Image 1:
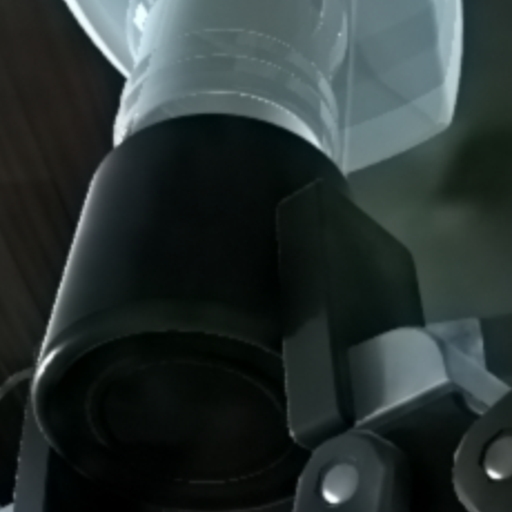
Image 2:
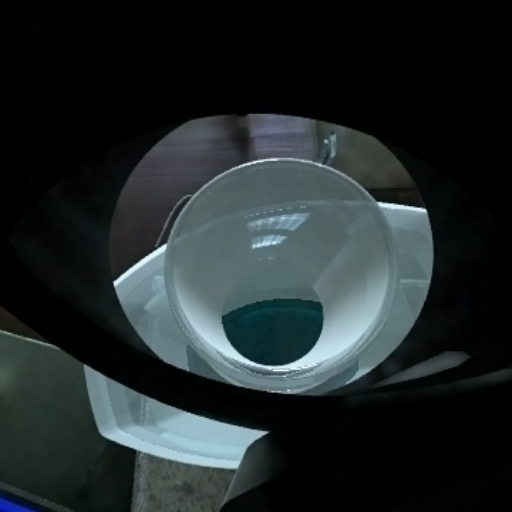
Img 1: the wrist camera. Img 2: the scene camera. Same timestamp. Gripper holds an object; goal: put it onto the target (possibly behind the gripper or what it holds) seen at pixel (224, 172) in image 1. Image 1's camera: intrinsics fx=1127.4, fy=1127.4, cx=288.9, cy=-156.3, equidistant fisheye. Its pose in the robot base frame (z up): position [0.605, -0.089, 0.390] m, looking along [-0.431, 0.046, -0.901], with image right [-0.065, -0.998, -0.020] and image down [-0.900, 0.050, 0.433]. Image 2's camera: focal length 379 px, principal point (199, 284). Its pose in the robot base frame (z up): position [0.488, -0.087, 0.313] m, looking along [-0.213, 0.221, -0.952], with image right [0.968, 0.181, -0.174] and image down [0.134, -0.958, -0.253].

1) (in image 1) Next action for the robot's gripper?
Swing the object's rear end 4 degrees away from the camera, pivoting on its leading end. Then guide it straight on.
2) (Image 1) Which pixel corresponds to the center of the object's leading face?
(222, 220)
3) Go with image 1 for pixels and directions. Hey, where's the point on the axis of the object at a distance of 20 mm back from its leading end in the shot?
(208, 313)
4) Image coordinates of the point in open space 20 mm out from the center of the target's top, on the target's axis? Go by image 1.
(215, 264)
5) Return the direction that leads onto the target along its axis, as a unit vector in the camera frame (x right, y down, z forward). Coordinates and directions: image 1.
[0.02, -0.43, 0.90]
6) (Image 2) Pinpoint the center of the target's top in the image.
(275, 259)
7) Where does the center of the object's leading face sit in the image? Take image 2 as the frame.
(263, 235)
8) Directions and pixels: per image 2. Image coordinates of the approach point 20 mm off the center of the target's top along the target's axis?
(279, 194)
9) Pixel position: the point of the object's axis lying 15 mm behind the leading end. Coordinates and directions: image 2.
(273, 169)
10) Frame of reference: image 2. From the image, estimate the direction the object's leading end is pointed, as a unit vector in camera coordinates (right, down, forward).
[0.10, 0.26, 0.96]
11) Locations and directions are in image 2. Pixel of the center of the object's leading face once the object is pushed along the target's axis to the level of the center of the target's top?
(263, 259)
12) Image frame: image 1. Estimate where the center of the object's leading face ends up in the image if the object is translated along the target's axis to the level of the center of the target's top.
(226, 179)
